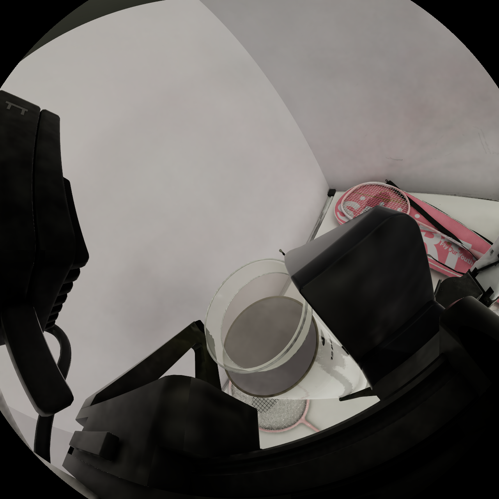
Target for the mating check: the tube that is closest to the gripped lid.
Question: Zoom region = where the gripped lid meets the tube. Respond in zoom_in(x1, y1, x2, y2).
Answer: zoom_in(200, 260, 410, 470)
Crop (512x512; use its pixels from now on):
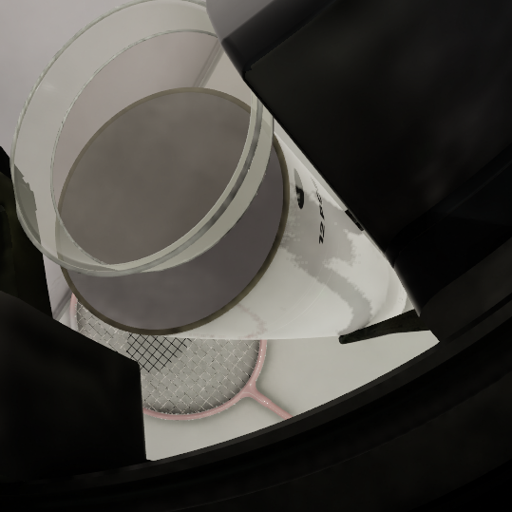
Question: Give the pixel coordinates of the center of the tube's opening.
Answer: [158, 204]
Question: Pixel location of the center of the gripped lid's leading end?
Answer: [149, 143]
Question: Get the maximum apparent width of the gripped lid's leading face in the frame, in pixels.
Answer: 258 px
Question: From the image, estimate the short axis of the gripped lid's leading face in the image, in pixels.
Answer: 204 px
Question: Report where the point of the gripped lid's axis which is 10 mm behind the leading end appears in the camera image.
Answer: [125, 128]
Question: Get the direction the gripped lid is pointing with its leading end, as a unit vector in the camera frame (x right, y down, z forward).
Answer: [0.58, 0.56, 0.59]
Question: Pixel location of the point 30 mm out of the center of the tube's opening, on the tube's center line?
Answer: [83, 163]
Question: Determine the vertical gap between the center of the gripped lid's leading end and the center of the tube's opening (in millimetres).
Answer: 11 mm
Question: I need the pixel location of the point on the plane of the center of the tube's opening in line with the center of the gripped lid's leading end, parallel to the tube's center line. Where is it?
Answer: [171, 158]
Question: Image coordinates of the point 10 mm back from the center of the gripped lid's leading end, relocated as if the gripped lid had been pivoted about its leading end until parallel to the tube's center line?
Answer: [126, 127]
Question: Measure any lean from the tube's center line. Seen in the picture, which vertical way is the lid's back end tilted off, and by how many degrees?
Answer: Down, 2.5°
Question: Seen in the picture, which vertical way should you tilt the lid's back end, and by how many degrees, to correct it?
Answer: Up, 2.5°
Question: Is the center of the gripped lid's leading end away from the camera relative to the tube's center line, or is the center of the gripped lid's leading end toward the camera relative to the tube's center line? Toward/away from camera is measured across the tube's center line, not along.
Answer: away
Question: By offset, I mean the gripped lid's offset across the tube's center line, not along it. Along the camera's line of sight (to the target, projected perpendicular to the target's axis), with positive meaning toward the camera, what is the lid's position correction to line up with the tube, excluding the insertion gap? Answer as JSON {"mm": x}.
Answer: {"mm": 4}
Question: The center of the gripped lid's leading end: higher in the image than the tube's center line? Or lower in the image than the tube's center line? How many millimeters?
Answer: higher, 11 mm
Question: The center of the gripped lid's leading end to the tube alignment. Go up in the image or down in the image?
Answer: down
